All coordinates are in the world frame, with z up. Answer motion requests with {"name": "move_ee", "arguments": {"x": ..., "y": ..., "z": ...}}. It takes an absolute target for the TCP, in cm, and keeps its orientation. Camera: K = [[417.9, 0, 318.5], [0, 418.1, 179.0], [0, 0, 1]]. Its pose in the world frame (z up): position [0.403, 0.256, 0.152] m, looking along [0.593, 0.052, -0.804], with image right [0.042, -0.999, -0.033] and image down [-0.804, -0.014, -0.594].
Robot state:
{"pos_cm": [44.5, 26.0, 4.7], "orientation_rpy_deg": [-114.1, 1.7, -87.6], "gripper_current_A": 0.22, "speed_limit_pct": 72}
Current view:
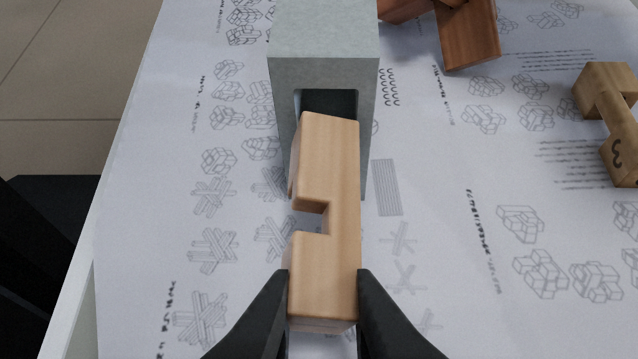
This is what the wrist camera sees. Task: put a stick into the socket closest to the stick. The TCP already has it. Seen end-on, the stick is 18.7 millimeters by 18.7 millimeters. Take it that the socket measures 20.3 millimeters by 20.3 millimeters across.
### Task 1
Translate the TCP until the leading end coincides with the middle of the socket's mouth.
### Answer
{"name": "move_ee", "arguments": {"x": 44.9, "y": 25.9, "z": 5.2}}
